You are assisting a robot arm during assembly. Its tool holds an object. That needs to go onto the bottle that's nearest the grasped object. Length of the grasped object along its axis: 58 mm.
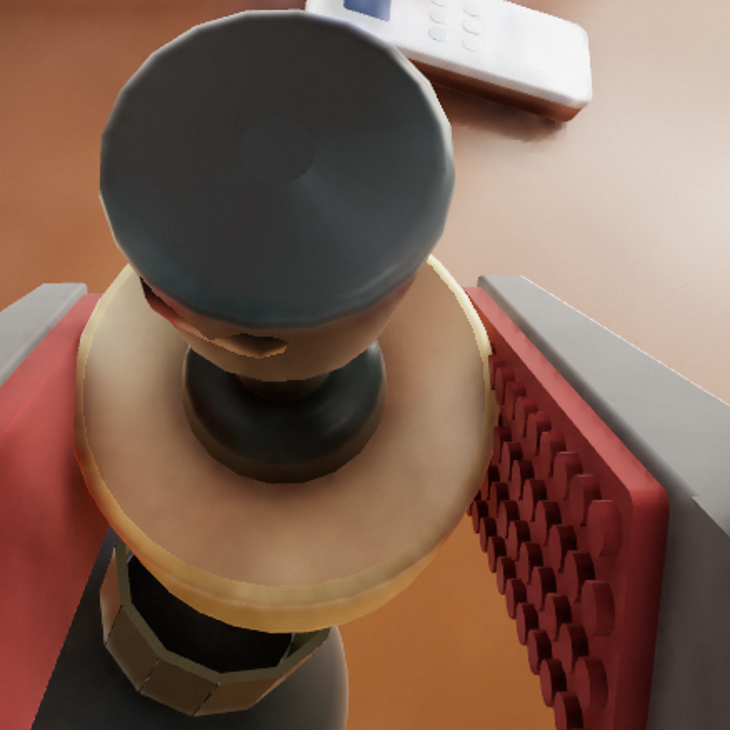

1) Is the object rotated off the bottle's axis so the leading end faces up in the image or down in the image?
up
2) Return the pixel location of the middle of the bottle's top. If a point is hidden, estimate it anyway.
(231, 566)
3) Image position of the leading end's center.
(286, 455)
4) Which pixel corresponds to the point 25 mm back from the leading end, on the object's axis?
(283, 372)
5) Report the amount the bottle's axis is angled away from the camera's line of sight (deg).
24
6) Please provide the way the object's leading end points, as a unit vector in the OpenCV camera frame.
[0.00, 0.32, 0.95]
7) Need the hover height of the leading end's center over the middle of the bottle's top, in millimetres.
34.5
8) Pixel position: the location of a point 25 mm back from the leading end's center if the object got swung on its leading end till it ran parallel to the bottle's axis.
(363, 327)
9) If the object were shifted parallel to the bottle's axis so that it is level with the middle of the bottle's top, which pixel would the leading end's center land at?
(218, 566)
